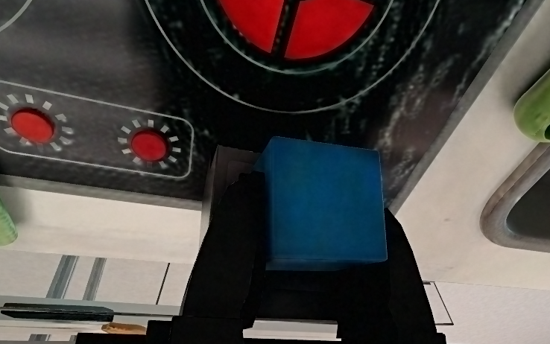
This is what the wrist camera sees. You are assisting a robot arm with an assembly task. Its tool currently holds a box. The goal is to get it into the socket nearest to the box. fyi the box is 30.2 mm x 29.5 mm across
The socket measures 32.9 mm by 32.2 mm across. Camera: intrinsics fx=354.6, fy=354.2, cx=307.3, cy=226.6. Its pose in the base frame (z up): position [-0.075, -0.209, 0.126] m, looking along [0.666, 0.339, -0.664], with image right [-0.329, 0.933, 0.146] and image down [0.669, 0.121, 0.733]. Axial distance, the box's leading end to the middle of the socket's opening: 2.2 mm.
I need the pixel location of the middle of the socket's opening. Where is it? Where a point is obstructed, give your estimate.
(285, 227)

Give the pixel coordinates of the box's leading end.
(292, 224)

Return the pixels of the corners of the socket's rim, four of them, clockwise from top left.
(239, 172), (332, 188), (330, 281), (229, 273)

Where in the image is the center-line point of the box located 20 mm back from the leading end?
(315, 209)

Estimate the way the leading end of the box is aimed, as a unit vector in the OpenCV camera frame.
[-0.36, 0.20, 0.91]

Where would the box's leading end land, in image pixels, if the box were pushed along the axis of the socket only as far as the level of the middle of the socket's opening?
(290, 226)

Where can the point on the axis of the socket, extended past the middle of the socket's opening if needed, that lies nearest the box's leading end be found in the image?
(287, 226)

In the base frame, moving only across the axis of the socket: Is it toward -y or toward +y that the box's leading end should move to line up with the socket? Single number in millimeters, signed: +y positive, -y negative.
-2

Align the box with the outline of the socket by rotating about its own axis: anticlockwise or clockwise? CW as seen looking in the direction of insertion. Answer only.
Clockwise

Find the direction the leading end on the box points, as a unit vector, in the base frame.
[0.86, 0.00, -0.51]

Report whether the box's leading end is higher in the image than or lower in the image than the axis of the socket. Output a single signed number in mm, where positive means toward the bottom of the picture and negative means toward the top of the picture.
-1

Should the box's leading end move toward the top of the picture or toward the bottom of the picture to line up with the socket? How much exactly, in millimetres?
1 mm down

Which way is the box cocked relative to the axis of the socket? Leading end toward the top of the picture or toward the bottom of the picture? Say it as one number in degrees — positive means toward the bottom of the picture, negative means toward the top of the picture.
0

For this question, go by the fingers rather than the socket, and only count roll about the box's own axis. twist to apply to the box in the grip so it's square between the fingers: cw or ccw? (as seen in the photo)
cw

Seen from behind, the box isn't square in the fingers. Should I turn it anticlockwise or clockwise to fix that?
clockwise

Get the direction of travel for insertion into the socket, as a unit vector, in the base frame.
[0.86, 0.00, -0.51]
